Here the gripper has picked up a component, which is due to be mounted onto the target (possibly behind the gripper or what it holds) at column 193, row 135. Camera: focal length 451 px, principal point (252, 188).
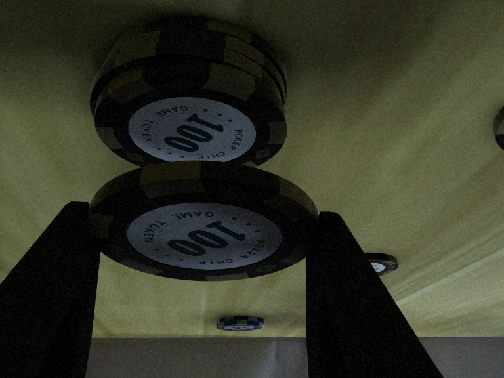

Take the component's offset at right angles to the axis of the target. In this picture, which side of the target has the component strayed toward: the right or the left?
It has strayed toward the right.
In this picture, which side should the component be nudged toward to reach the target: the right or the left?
It should be nudged toward the left.
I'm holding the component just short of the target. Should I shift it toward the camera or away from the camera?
I should shift it away from the camera.
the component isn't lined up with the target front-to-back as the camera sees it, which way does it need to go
back, away from the camera
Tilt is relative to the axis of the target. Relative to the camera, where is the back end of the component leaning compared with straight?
Toward the camera
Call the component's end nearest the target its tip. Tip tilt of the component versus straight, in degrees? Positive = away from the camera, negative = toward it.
+7°
